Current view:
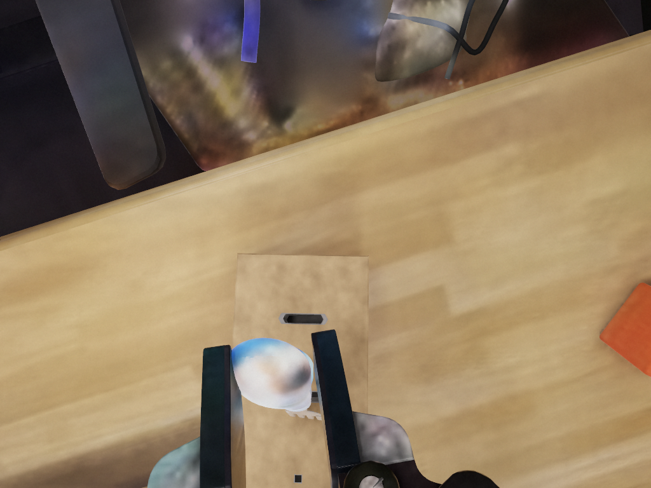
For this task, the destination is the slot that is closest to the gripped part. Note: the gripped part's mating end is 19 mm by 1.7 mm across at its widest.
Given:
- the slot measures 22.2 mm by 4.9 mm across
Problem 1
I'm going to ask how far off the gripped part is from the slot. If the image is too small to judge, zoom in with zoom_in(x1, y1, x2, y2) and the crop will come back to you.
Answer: zoom_in(260, 358, 390, 488)
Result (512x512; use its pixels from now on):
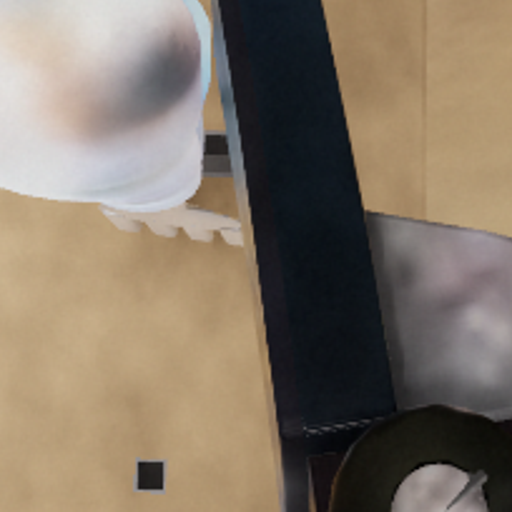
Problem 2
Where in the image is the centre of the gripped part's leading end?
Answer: [184, 232]
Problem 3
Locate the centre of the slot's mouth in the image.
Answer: [160, 152]
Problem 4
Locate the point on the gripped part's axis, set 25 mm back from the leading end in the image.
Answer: [167, 210]
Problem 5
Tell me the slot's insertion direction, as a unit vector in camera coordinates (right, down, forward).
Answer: [0.02, 0.19, 0.98]
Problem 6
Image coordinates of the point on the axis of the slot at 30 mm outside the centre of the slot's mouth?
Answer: [142, 181]
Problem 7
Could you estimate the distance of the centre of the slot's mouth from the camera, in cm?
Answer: 27.4 cm
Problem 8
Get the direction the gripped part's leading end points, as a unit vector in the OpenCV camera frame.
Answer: [0.04, 0.43, 0.90]
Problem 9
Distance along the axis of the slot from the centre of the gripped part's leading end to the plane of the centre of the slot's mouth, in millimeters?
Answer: Unclear when looking along the axis: roughly 0 to 16 mm. A look from the side would help.
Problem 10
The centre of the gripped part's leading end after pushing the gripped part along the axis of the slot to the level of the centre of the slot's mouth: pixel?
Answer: [185, 229]
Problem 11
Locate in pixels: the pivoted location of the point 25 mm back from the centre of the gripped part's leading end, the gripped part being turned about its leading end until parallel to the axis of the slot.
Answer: [171, 265]
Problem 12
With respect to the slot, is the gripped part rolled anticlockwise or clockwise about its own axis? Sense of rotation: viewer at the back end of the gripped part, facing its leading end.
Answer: Clockwise
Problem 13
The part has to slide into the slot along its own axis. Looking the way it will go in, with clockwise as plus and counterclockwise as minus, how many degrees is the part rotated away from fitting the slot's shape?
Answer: +5°
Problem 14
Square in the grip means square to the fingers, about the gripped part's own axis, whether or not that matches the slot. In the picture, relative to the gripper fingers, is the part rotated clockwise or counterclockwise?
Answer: It's rotated clockwise.
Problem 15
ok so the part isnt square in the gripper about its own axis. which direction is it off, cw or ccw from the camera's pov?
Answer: cw
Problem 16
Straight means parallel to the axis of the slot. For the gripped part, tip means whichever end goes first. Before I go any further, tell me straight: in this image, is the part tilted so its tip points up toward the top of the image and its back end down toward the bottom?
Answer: No
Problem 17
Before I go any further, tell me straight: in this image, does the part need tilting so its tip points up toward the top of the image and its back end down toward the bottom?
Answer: Yes
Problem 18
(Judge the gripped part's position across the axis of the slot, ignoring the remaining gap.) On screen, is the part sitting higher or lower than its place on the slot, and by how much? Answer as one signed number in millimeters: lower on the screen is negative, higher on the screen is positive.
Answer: -9.9 mm
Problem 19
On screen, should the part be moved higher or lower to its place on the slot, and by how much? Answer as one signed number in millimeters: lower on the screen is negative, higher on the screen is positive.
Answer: +9.9 mm
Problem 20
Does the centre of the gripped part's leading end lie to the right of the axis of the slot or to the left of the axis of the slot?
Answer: Right
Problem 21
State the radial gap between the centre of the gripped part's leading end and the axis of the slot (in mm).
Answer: 10.5
